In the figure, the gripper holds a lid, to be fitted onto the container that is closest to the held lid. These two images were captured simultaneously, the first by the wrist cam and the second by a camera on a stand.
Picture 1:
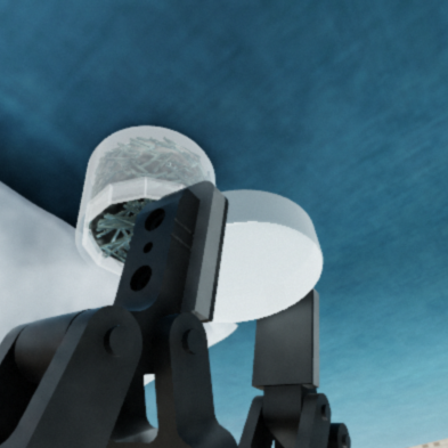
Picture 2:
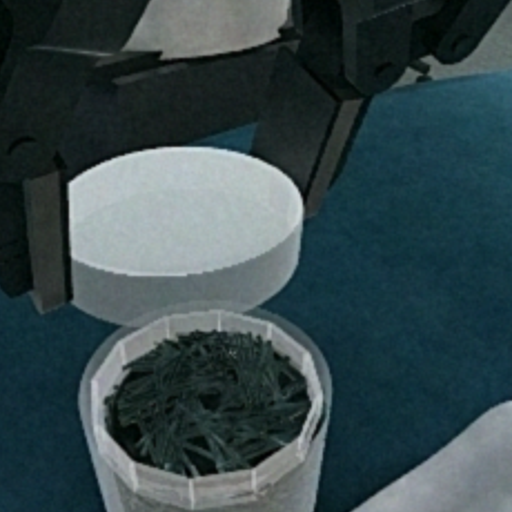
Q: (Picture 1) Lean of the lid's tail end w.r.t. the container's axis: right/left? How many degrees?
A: Right, 1 degree

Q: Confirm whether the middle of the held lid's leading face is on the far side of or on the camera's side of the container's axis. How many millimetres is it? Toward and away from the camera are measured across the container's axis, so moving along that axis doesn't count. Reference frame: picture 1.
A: Camera's side, 9.8 mm

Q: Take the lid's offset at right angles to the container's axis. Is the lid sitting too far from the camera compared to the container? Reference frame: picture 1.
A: No
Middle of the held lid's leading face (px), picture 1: (234, 251)
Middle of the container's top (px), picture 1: (150, 243)
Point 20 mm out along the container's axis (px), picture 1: (148, 289)
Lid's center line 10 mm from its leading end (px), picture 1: (238, 275)
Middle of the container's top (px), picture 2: (205, 386)
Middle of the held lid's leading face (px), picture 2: (175, 248)
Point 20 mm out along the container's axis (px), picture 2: (202, 311)
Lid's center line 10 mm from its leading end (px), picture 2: (174, 209)
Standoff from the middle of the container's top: 12.8 mm
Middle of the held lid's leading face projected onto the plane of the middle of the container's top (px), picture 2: (177, 293)
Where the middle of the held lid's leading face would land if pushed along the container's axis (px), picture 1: (231, 223)

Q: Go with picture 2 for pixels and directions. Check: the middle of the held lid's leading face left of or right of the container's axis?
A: Left
